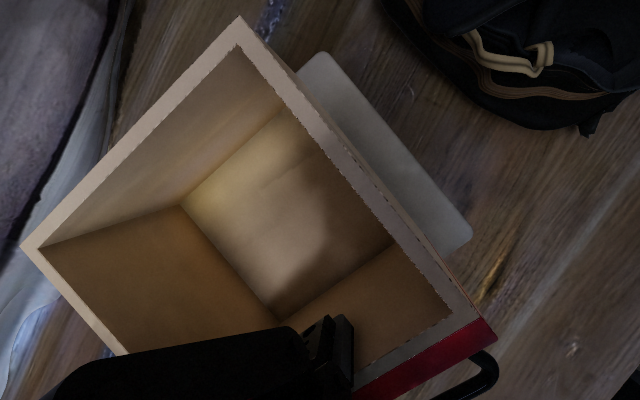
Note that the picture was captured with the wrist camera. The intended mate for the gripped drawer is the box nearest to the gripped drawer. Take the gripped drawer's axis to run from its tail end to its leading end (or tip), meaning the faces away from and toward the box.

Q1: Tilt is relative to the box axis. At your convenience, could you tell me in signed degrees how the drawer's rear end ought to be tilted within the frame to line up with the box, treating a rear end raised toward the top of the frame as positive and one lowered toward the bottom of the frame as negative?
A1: +6.0°
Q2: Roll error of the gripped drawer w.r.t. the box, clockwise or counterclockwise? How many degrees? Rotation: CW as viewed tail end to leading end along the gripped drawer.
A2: 0.6 degrees clockwise
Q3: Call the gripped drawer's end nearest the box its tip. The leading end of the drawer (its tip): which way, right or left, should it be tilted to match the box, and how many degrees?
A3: Right, 1.6°
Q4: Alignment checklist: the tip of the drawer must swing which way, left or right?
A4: right
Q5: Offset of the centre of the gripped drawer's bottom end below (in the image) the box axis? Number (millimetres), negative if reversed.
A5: 4.4
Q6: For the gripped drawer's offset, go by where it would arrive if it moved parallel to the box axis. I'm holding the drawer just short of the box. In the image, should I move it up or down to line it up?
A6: up
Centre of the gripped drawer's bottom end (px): [295, 222]
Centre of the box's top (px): [307, 213]
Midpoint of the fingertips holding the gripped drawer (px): [344, 360]
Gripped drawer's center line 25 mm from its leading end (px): [284, 233]
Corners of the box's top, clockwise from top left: [162, 194], [323, 45], [479, 234], [292, 365]
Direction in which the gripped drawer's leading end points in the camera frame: [0.14, -0.18, 0.97]
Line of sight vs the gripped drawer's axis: 19.2 degrees
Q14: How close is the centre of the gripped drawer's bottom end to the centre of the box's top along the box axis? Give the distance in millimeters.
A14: Hard to tell when looking along the axis: probably 7 to 28 mm. A side view would help.
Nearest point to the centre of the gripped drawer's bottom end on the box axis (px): [302, 215]
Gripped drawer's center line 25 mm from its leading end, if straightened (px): [283, 229]
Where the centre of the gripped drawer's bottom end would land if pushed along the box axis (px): [299, 219]
